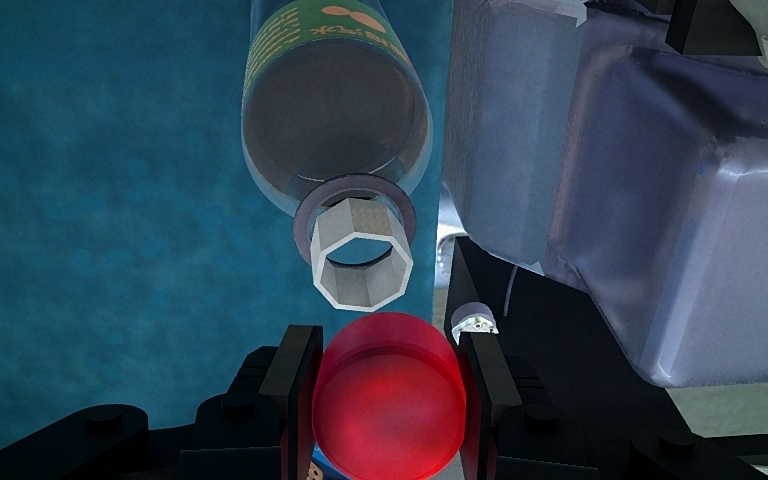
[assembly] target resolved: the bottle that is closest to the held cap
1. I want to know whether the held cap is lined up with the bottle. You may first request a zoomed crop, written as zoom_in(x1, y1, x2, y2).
zoom_in(180, 130, 530, 480)
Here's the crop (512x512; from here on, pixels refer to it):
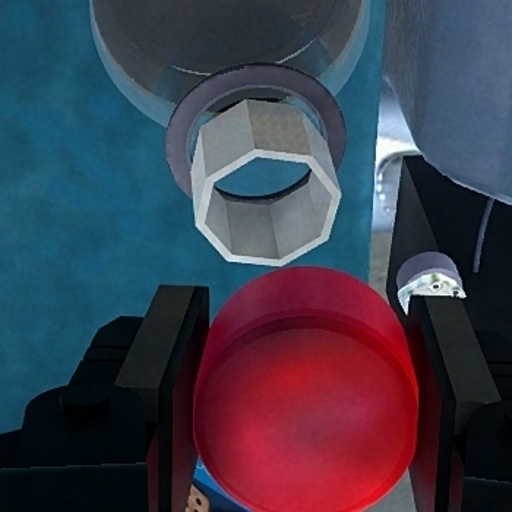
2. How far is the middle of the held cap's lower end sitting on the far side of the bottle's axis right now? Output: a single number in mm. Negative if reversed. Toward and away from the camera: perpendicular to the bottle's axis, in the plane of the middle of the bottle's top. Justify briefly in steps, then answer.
Leading end at (306, 364), bottle at (268, 210)
Gap along the axis ≈ 31.2 mm
Pushed straight on, it lands at (280, 234)
Its miss has a component of 26.2 px farther from the camera
Scale that way ≈ 4.8 px/mm
Offset = 26.2 / 4.8 = 5.5 mm
Answer: +5.5
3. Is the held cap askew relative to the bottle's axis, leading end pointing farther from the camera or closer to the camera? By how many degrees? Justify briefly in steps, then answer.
If it were straight, the held cap would be seen about 45° from end-on
It's seen about 23° from end-on
Its rear end leans 45 - 23 = 22° closer to the camera, so its leading end points farther from the camera
Answer: farther, 22 deg
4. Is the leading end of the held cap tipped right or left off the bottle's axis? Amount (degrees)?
right, 4 deg
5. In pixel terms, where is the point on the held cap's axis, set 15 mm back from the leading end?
(306, 410)
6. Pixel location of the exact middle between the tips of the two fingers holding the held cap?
(306, 372)
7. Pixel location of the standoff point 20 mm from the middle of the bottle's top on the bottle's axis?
(283, 287)
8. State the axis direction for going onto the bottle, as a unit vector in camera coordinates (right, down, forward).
[-0.13, -0.55, 0.83]
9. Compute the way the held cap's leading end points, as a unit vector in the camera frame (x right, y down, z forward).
[0.01, -0.22, 0.98]
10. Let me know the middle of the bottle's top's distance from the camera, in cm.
18.1 cm
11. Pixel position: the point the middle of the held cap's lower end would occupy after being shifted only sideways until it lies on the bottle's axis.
(292, 338)
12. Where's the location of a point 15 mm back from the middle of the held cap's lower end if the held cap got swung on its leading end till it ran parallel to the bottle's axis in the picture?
(321, 443)
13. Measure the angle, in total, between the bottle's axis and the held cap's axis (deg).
22 deg
